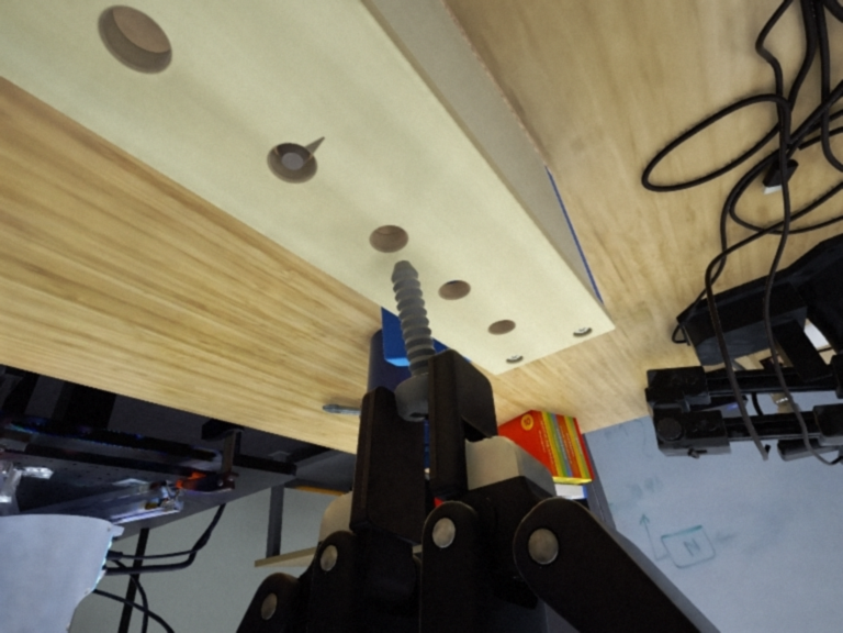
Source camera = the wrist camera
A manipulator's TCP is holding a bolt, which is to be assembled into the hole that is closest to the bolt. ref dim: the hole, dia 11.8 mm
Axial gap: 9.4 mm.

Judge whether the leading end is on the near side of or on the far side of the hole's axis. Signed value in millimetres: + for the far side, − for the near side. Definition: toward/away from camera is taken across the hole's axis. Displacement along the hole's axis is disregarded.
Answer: +2.7
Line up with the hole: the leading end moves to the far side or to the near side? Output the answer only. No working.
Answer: near side
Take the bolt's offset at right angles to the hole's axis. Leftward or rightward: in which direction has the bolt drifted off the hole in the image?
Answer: Rightward
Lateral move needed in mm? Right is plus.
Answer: -3.6 mm
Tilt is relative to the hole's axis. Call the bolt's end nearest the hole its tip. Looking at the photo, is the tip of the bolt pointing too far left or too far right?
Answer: It's pointing too far left.
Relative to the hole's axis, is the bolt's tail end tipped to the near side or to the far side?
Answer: far side
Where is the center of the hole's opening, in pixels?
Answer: (389, 239)
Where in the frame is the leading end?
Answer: (402, 265)
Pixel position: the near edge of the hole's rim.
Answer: (387, 226)
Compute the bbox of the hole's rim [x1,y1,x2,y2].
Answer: [370, 226, 407, 251]
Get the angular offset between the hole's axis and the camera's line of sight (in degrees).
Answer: 47
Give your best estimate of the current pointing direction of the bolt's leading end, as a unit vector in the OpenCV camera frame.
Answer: [-0.19, -0.88, 0.44]
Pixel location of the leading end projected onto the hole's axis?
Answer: (390, 260)
